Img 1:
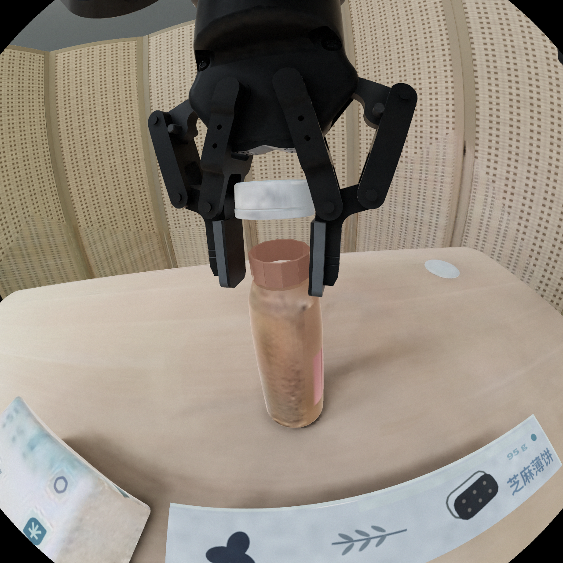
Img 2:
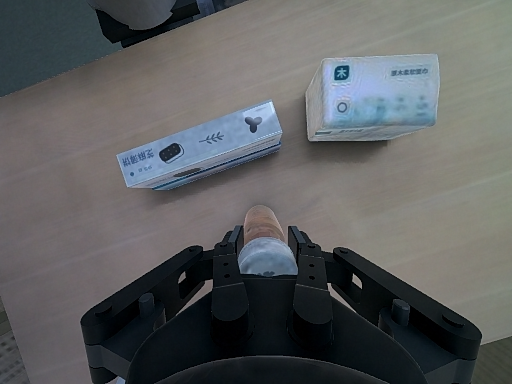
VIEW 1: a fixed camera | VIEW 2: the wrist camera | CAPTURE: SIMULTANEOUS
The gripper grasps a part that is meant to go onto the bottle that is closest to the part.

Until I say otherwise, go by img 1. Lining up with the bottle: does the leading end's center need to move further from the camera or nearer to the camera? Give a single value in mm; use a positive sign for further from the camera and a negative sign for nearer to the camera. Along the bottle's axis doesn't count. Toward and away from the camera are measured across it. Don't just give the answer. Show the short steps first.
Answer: Img 1: leading end at (274, 214), bottle at (279, 249)
Img 2: leading end at (266, 263), bottle at (265, 256)
Let g be the gap along the axis, d the offset away from img 1's camera, and s the offset to the right in img 1
s ≈ -1.0 mm
In img 1 it looks 18.5 mm out along the axis: 0.92 g + 0.4 d = 18.5
In img 2 it looks 5.1 mm out along the axis: 0.37 g + 0.9 d + 0.22 s = 5.1
Solving: g = 21.4 mm, d = -2.9 mm
Answer: 2.9
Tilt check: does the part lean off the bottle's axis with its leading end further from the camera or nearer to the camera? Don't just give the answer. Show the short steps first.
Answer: If it were straight, the part would be seen about 75° from end-on
It's seen about 83° from end-on
Its back end leans 83 - 75 = 8° further from the camera, so its leading end points nearer to the camera
Answer: Nearer
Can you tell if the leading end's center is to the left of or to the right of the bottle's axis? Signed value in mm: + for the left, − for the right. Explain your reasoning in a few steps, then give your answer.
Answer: Leading end at (274, 214), bottle at (279, 249)
Gap along the axis ≈ 21.5 mm
Pushed straight on, it lands at (277, 252)
Its miss has a component of 1.7 px to the left
Scale that way ≈ 1.81 px/mm
Offset = 1.7 / 1.81 = 0.9 mm
Answer: 0.9
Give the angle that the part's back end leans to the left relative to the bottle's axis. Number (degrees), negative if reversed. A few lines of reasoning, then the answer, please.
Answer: Leading end at (274, 214)
10 mm back along its center line: (274, 195)
If it were straight, that would be at (273, 195)
The difference has a component of 0.6 px to the right
At about 1.99 px/mm, that's 0.6 / 1.99 = 0.3 mm
Its back end leans asin(0.3 / 10) = 2° that way, so its leading end points to the left
Answer: -2
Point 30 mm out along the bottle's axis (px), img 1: (275, 196)
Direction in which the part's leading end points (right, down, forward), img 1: [0.04, 0.92, 0.38]
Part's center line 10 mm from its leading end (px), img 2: (266, 272)
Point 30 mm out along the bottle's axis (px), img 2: (266, 274)
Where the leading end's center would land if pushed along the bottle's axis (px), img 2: (265, 252)
